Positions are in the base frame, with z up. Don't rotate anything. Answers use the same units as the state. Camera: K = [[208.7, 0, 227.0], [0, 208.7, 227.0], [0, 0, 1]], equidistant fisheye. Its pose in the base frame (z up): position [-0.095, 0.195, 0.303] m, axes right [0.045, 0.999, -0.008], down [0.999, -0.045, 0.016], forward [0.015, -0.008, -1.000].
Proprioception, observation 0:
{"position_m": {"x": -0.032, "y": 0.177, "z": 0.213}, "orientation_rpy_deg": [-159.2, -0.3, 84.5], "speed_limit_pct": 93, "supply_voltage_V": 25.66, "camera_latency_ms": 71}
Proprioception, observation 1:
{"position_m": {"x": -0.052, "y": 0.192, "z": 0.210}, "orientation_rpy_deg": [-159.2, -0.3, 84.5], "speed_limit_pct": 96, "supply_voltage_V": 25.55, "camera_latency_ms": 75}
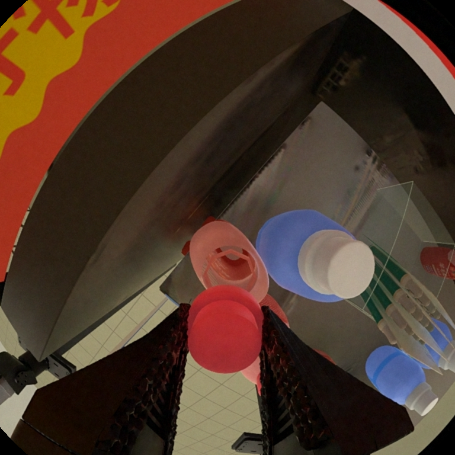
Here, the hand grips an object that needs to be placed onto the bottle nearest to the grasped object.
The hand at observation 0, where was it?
{"x": -0.032, "y": 0.177, "z": 0.213}
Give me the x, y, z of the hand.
{"x": -0.052, "y": 0.192, "z": 0.210}
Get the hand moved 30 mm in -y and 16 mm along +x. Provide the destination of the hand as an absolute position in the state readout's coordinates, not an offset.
{"x": -0.036, "y": 0.162, "z": 0.210}
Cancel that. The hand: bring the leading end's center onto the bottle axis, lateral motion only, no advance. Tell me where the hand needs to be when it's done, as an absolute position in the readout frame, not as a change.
{"x": -0.069, "y": 0.195, "z": 0.210}
